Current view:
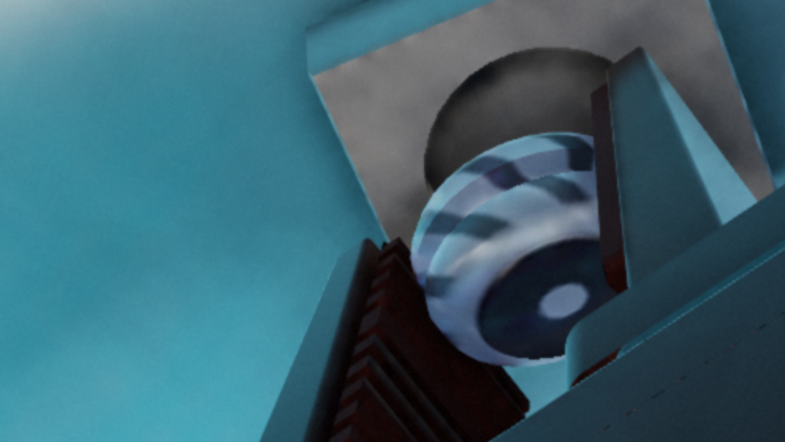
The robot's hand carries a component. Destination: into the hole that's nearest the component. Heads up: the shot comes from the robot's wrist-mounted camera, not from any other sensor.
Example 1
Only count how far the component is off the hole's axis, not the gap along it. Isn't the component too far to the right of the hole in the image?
No
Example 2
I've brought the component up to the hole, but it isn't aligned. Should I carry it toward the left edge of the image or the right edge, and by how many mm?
The right edge, 3.5 mm
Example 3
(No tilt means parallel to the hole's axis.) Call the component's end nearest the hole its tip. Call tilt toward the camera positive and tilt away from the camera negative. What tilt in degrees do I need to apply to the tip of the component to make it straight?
-25°
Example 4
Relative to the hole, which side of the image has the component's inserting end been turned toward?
Left
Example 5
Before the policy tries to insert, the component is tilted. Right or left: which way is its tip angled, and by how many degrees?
Left, 4 degrees
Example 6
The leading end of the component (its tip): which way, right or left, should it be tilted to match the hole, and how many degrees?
Right, 4°
